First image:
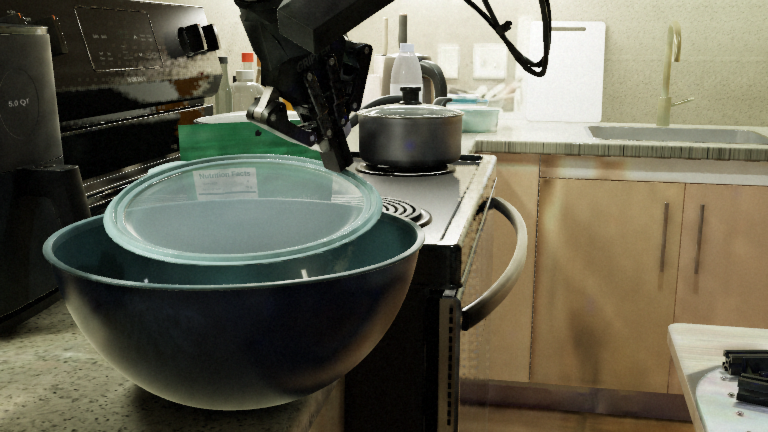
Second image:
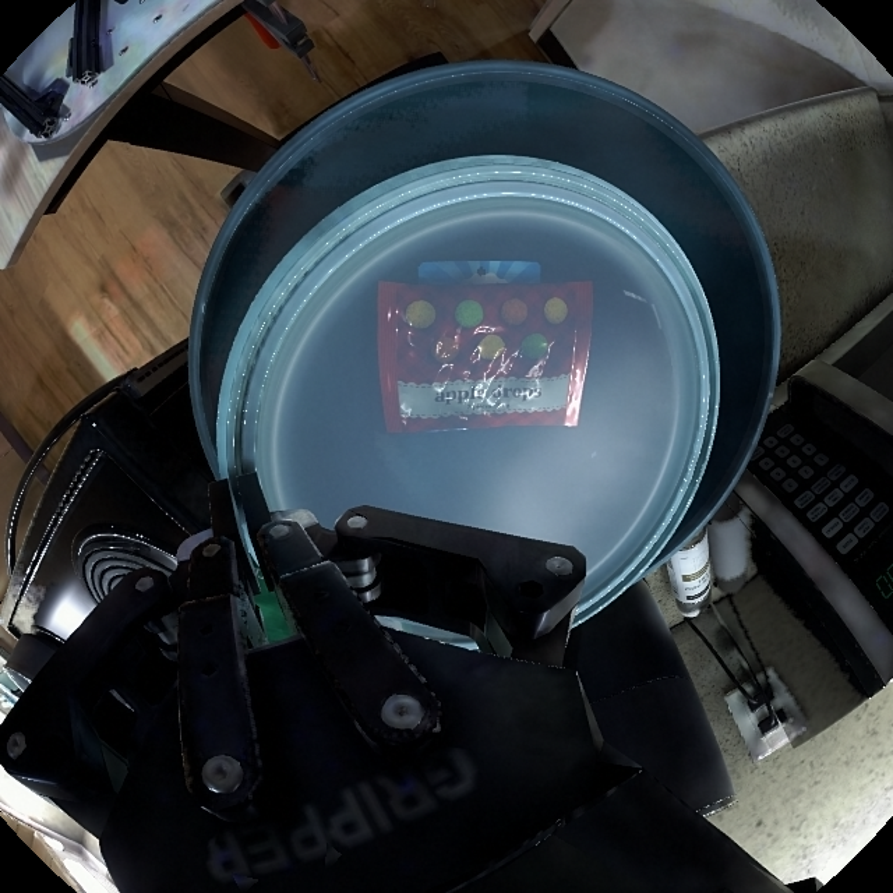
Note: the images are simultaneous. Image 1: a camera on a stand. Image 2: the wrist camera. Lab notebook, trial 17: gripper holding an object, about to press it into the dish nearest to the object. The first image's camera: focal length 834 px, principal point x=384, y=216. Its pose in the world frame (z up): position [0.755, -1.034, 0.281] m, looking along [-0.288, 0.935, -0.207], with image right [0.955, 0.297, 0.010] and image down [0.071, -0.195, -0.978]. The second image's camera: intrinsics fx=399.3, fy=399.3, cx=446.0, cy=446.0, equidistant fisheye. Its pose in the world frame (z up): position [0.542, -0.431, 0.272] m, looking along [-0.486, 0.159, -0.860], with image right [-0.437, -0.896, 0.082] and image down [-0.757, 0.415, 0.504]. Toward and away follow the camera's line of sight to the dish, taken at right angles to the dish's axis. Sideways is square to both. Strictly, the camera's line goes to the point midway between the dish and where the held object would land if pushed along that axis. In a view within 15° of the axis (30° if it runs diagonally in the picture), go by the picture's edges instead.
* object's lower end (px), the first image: x=245, y=210
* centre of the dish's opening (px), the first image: x=241, y=235
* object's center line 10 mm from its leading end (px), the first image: x=244, y=199
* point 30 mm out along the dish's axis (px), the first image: x=240, y=199
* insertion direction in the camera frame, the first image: [-0.01, 0.98, 0.21]
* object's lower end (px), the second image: x=511, y=467
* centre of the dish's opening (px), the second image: x=532, y=422
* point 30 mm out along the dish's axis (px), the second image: x=554, y=459
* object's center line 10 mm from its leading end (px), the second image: x=520, y=477
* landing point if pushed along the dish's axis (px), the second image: x=502, y=445
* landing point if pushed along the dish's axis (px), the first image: x=245, y=231

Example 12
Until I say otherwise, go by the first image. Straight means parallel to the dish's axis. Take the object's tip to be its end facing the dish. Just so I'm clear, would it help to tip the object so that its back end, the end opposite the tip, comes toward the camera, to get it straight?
No

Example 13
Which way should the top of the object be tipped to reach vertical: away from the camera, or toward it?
away

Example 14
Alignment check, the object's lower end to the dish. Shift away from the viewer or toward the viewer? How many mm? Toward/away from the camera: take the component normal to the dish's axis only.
16 mm toward

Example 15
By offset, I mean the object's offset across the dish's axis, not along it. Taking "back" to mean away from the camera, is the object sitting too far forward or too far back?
too far back

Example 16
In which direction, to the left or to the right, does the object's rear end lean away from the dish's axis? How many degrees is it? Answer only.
2° left

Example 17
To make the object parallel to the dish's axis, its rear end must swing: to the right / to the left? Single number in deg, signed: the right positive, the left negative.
2
